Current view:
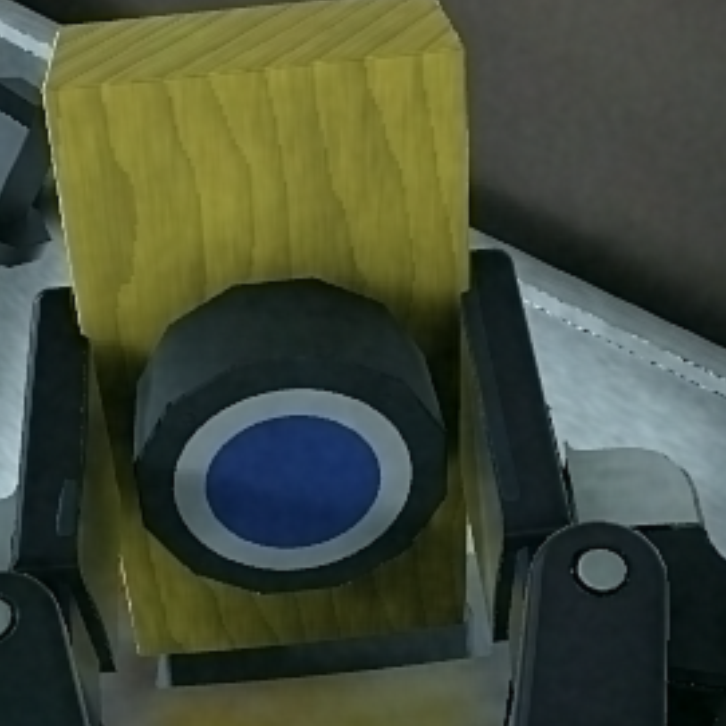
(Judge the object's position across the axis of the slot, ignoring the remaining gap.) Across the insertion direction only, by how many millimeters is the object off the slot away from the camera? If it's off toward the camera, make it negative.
+1.9 mm
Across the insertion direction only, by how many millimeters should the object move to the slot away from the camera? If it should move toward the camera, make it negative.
-1.9 mm
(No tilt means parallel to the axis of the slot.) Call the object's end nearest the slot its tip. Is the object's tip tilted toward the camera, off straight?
No.
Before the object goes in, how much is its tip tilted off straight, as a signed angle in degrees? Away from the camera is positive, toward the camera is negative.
+24°
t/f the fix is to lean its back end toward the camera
false
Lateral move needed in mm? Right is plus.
2.4 mm
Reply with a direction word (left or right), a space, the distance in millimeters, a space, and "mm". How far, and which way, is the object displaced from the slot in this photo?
left 2.4 mm
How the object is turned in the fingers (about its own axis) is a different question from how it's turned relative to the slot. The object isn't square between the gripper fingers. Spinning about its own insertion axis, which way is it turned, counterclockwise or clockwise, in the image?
counterclockwise
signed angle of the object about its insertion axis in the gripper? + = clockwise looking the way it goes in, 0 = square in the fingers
-2°
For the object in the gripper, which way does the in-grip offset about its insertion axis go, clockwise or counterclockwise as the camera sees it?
counterclockwise
